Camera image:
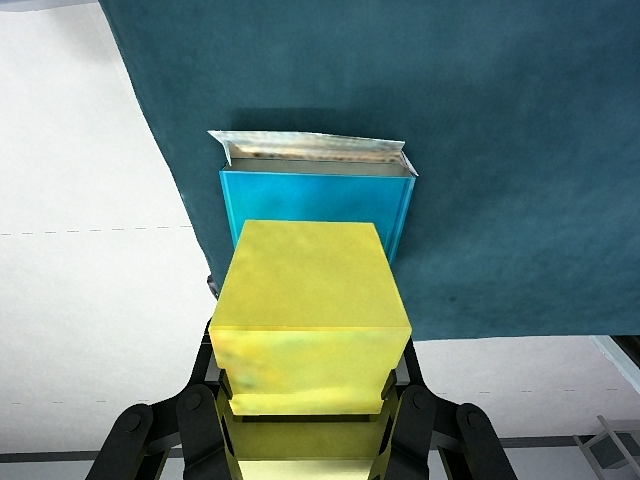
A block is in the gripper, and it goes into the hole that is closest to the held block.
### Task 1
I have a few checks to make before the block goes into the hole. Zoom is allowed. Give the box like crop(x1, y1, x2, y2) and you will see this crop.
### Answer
crop(150, 210, 420, 480)
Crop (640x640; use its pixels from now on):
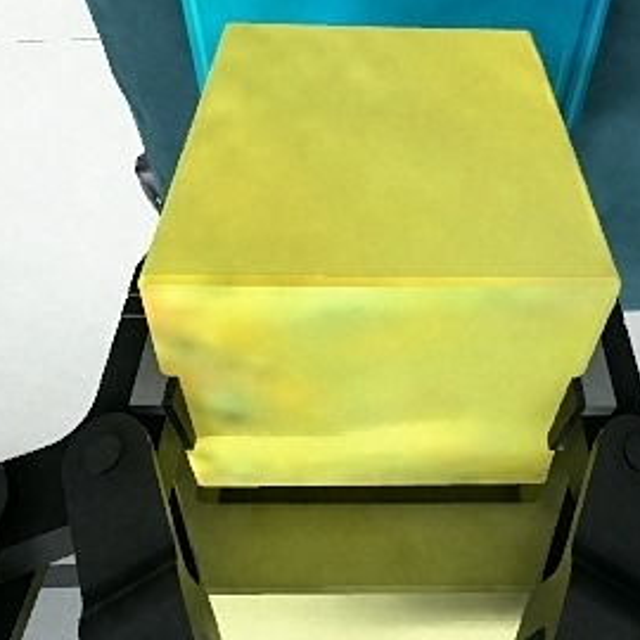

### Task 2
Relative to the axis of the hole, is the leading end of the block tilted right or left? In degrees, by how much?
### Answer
0 deg

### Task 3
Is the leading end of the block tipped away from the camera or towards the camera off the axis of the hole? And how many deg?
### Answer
1 deg towards

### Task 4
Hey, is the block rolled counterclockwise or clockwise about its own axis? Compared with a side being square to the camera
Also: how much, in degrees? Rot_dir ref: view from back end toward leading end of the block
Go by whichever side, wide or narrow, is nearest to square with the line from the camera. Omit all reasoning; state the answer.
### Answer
2 deg counterclockwise

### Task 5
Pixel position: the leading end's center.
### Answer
(374, 334)

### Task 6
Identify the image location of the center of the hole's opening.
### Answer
(374, 341)

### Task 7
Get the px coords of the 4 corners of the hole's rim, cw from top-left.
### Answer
(251, 225), (500, 228), (545, 503), (193, 503)

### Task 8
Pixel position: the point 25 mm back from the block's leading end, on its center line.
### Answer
(377, 271)

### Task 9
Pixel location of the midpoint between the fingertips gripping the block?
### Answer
(377, 243)

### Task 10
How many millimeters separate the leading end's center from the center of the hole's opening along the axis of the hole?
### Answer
2.6 mm

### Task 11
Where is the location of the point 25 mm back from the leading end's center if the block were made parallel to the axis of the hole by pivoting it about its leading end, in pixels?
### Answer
(376, 274)

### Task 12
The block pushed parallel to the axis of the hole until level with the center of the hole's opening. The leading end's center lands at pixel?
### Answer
(374, 339)

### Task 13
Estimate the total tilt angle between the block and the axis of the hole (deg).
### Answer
1
